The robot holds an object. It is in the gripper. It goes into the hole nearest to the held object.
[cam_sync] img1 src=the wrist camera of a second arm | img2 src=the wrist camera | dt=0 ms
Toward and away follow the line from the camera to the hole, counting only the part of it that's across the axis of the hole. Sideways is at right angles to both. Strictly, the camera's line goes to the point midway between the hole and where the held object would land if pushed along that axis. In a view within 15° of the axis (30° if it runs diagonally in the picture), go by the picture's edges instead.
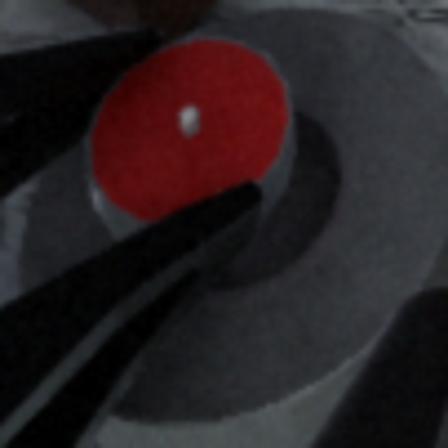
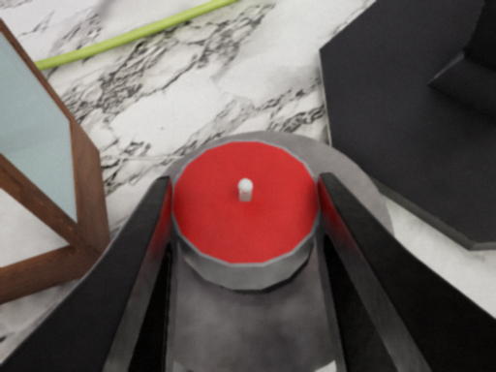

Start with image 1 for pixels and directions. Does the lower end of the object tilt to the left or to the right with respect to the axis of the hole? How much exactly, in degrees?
Left, 4°

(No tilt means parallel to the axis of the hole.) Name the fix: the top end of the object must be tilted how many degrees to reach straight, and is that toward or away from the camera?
7 degrees away from the camera

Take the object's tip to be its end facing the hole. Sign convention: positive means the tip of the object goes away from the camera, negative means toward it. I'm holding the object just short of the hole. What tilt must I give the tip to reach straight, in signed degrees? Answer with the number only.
-7

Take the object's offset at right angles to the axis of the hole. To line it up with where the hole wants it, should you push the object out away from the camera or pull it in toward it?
Push out

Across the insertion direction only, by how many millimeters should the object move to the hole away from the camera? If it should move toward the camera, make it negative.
+1 mm
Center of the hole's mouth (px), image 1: (245, 194)
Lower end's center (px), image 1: (196, 160)
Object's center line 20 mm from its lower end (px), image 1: (188, 112)
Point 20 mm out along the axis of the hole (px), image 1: (228, 143)
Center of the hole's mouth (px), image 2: (254, 235)
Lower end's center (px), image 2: (245, 224)
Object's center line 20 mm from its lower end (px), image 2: (245, 182)
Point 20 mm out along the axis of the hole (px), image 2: (245, 206)
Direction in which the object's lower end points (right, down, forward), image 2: [0.00, 0.57, 0.82]
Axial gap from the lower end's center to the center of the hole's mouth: 22 mm
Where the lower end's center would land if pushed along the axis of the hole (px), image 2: (255, 254)
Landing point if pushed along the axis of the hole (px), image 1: (217, 216)

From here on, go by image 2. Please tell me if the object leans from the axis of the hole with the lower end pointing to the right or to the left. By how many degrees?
Left, 8°

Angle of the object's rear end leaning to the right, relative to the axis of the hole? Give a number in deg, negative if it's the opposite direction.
8
